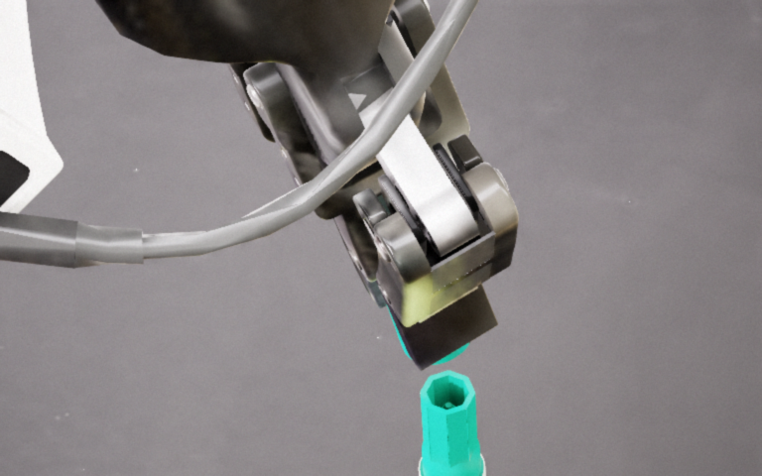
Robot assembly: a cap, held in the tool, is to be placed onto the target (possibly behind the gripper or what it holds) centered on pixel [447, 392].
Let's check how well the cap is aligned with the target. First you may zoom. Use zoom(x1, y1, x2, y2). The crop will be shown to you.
zoom(360, 270, 540, 450)
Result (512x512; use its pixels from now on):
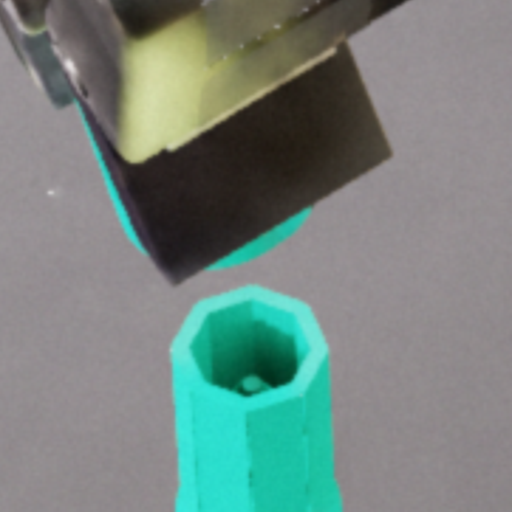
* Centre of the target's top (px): (249, 347)
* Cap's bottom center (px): (221, 187)
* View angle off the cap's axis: 39.0°
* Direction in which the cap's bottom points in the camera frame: [0.26, 0.61, 0.75]
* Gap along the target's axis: 17.6 mm
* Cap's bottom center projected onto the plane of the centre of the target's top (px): (228, 313)
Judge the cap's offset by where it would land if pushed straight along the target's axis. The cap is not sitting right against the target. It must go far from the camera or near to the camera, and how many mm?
Near to the camera, by 3.6 mm.
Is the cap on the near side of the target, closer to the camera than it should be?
No
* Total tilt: 12.0°
